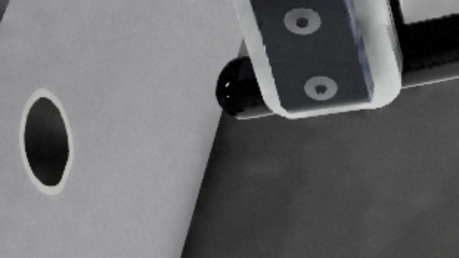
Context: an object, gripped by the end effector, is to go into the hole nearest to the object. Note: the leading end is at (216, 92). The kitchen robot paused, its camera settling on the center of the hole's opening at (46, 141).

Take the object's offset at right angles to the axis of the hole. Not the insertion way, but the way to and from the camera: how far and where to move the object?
3.0 mm closer to the camera
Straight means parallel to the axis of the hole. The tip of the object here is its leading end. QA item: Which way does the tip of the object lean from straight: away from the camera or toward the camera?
The tip leans 10° toward the camera.
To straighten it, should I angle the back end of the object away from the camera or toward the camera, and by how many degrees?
Toward the camera, 10 degrees
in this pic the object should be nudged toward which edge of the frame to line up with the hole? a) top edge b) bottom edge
b
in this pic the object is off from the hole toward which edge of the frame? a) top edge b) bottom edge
a
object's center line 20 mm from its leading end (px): (333, 69)
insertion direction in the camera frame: [-0.87, 0.20, 0.46]
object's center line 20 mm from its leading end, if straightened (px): (326, 65)
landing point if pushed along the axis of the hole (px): (52, 132)
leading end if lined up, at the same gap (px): (211, 101)
